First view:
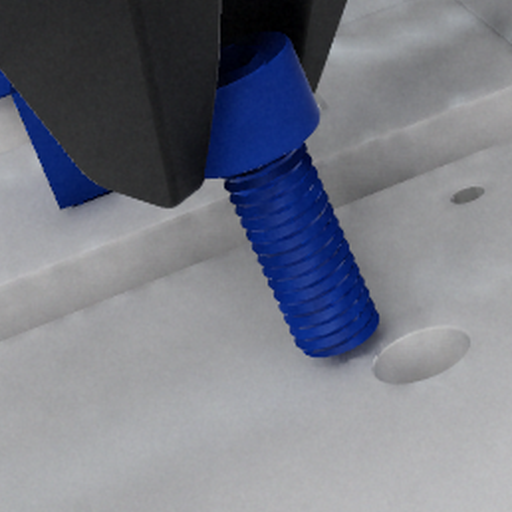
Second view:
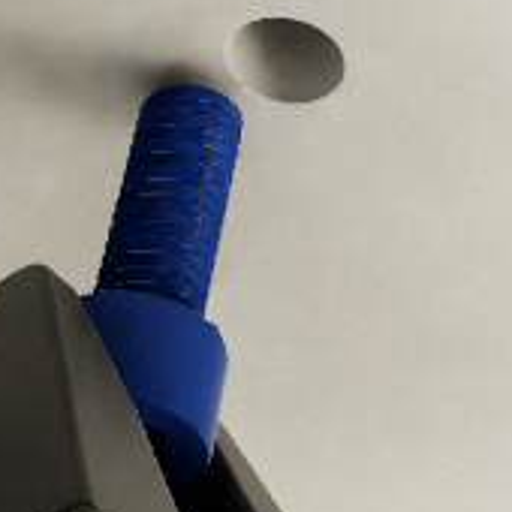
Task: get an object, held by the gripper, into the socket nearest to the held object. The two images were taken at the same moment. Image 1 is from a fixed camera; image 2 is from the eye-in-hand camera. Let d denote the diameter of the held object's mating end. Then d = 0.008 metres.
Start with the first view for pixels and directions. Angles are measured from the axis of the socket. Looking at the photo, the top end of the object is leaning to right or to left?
left

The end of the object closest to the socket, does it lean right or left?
It leans right.

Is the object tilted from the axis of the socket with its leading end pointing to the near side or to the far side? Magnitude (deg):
1° to the far side

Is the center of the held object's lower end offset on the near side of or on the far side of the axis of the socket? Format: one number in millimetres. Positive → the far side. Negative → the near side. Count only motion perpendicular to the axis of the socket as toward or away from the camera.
6.3
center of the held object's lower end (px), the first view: (338, 332)
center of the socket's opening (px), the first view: (420, 353)
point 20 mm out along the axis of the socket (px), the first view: (350, 155)
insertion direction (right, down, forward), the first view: [0.28, 0.89, 0.36]
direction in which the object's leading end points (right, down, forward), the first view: [0.33, 0.87, 0.38]
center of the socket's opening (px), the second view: (284, 62)
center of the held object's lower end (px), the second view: (192, 117)
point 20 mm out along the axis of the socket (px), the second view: (240, 272)
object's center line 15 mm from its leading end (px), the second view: (154, 279)
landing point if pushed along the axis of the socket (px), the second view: (196, 102)
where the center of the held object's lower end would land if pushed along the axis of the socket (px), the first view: (344, 347)
